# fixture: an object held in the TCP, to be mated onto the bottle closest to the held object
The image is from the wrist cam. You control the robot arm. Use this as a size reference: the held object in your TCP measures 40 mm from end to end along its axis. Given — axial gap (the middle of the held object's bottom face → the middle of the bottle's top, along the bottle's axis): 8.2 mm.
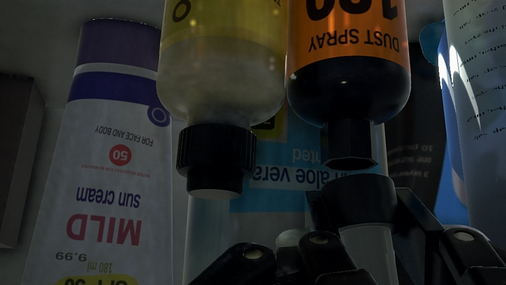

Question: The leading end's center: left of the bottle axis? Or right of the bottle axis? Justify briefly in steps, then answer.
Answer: Leading end at (356, 186), bottle at (349, 164)
Gap along the axis ≈ 8.2 mm
Pushed straight on, it lands at (355, 164)
Its miss has a component of 5.7 px right
Scale that way ≈ 2.79 px/mm
Offset = 5.7 / 2.79 = 2.0 mm
Final answer: Right

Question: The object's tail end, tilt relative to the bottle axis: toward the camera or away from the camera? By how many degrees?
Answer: Toward, 8°

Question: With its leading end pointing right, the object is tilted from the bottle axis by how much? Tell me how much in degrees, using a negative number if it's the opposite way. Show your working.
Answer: Leading end at (356, 186)
30 mm back along its center line: (369, 271)
If it were straight, that would be at (359, 273)
The difference has a component of 9.8 px right
At about 3.07 px/mm, that's 9.8 / 3.07 = 3.2 mm
Its tail end leans asin(3.2 / 30) = 6° that way, so its leading end points left
Final answer: -6

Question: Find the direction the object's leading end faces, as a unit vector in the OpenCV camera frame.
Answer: [-0.04, -0.89, 0.46]

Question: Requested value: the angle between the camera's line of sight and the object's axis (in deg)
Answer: 70°
